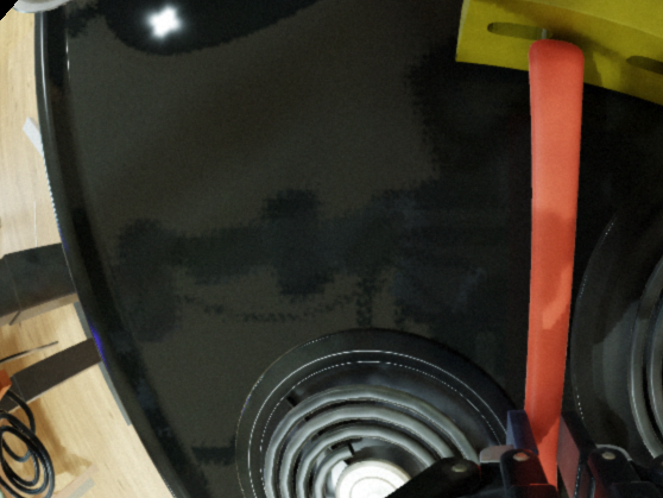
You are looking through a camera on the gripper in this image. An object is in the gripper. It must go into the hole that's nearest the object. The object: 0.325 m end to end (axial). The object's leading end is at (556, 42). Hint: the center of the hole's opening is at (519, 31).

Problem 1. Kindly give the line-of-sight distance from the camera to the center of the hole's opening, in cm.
17.9 cm
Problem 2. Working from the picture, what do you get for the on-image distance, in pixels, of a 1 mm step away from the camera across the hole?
1.1
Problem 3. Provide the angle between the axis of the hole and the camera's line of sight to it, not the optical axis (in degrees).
62°
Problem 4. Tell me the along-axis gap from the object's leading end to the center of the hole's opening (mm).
4 mm
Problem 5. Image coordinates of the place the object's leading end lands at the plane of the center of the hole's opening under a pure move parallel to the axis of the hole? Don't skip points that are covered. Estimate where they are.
(556, 34)
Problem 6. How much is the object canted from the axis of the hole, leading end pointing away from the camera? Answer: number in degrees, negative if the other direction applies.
0
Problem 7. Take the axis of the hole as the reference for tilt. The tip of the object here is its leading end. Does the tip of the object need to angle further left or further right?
Further right
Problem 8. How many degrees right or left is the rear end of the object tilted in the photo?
4° right.
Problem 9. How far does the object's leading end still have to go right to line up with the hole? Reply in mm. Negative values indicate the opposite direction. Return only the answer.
-13
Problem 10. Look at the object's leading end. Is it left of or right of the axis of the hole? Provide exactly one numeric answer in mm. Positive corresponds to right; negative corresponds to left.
+13
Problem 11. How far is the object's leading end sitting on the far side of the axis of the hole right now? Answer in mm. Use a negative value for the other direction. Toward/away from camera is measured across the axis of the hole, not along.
-1
